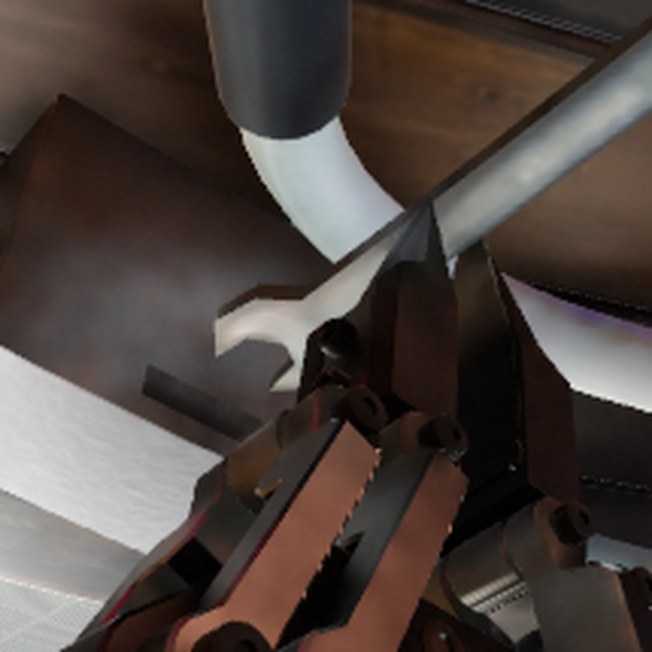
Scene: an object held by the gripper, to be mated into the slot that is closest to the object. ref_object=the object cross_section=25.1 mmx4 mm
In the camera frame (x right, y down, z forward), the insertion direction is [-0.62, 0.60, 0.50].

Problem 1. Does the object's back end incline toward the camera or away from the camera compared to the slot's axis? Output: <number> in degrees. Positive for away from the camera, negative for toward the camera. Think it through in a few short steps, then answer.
If it were straight, the object would be seen about 46° from end-on
It's seen about 46° from end-on
Its back end leans 46 - 46 = 0°
Answer: 0

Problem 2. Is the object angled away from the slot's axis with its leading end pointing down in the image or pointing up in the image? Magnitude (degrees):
Up, 2°

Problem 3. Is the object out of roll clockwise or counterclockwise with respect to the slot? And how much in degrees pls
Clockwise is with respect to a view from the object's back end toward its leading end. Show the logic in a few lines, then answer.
Across its leading end, its midline runs from [213, 346] to [272, 386]
Matched to the slot, that would run from [213, 350] to [273, 382]
So it's rolled about 7° clockwise
Answer: Clockwise, 7°

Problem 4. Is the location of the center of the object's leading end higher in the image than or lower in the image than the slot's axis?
Higher

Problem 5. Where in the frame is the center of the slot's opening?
[204, 408]

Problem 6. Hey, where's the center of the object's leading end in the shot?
[243, 366]

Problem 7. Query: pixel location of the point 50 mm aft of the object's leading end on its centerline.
[415, 245]

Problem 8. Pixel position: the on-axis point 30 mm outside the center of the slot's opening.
[291, 342]

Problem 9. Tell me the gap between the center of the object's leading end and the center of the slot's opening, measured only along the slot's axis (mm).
14.4 mm

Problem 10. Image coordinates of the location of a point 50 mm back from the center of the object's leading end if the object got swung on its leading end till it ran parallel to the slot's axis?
[409, 238]

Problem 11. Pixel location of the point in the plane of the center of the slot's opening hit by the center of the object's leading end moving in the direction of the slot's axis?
[203, 396]
